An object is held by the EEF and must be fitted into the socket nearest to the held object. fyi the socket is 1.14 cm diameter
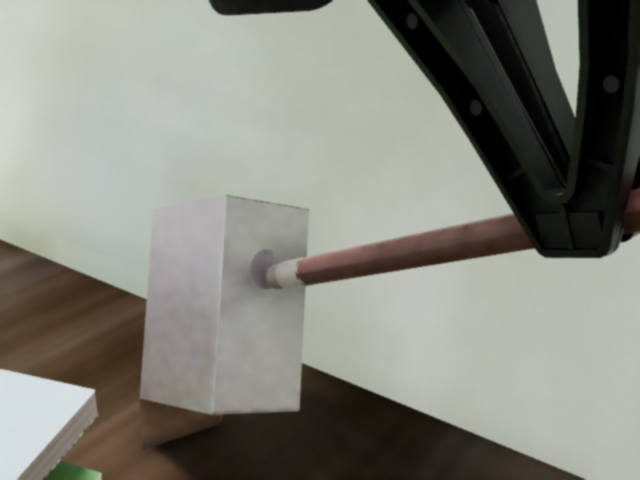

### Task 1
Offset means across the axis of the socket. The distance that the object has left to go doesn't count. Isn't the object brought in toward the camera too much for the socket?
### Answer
Yes

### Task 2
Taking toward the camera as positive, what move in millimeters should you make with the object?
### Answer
-1 mm

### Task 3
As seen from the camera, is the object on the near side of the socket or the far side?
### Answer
near

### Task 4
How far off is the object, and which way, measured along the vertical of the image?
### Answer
2 mm toward the bottom

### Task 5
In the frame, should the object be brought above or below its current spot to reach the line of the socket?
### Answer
Above

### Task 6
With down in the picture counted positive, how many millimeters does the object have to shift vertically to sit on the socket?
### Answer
-2 mm

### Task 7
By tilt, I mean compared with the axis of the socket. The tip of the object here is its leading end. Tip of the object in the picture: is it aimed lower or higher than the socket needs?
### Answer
lower

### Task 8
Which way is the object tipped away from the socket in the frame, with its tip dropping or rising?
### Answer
dropping
